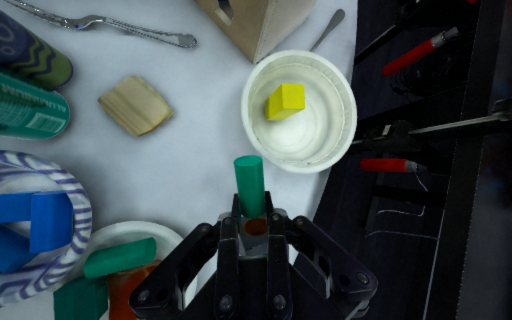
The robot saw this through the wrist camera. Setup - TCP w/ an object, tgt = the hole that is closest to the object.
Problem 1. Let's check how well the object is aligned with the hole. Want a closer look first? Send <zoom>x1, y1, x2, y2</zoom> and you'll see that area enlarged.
<zoom>200, 130, 350, 280</zoom>
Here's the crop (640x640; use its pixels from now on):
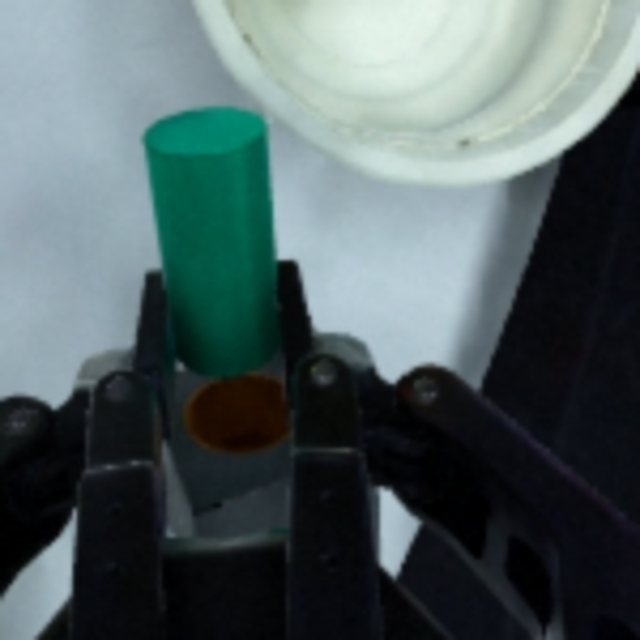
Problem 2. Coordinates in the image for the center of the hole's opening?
(242, 410)
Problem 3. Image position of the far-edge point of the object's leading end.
(224, 305)
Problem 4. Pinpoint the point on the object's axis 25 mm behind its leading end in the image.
(218, 258)
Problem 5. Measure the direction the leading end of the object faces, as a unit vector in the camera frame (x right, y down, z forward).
[0.08, 0.92, 0.37]
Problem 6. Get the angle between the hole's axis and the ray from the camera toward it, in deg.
52
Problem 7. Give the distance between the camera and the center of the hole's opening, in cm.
18.7 cm
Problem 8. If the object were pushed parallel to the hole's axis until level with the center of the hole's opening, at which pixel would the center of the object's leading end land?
(233, 405)
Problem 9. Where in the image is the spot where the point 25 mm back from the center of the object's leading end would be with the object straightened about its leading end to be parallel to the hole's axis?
(219, 251)
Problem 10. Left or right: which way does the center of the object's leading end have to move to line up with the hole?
Right
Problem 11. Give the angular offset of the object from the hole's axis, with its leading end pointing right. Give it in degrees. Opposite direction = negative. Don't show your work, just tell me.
+1
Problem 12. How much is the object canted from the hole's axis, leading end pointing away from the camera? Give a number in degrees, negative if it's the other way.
+7
